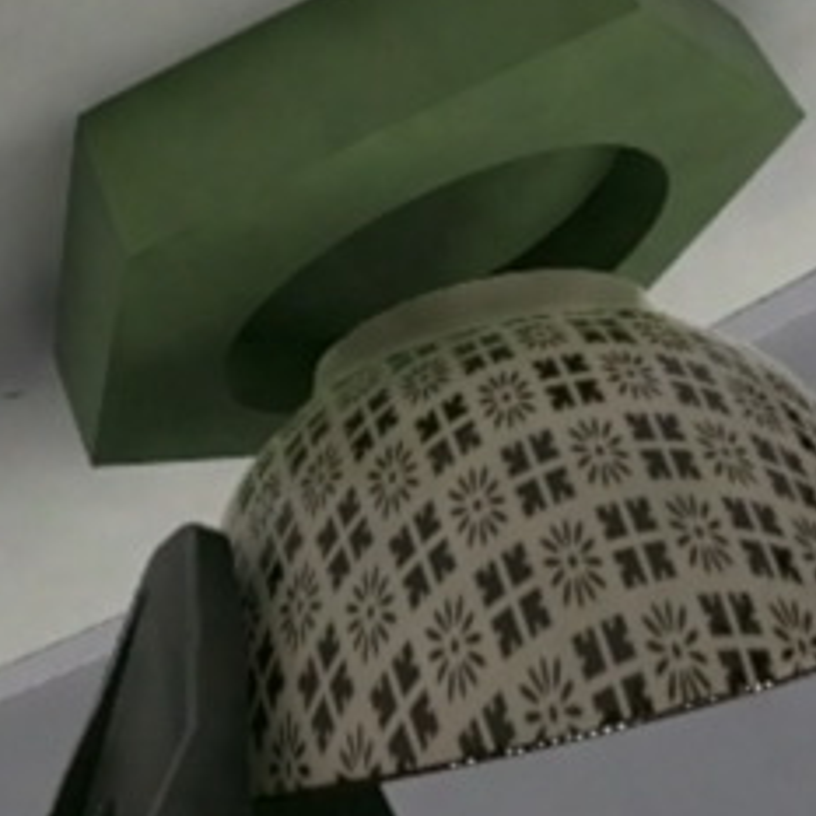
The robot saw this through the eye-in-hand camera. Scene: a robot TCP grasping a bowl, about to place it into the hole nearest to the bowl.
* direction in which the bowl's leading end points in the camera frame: [-0.21, -0.88, 0.42]
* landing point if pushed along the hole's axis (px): [457, 293]
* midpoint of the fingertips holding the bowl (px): [211, 583]
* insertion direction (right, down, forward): [-0.42, -0.83, 0.37]
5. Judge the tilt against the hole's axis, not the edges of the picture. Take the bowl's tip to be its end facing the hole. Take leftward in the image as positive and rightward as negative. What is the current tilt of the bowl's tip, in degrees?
-12°
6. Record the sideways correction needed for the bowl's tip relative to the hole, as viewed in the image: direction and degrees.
Left, 12°
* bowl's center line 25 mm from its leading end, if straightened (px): [555, 487]
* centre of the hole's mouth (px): [453, 295]
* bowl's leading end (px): [484, 345]
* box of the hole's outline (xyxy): [222, 143, 669, 414]
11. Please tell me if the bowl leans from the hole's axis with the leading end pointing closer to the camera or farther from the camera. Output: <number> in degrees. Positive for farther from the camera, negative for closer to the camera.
3
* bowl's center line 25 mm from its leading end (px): [521, 498]
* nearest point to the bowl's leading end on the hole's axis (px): [480, 347]
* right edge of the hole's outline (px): [669, 185]
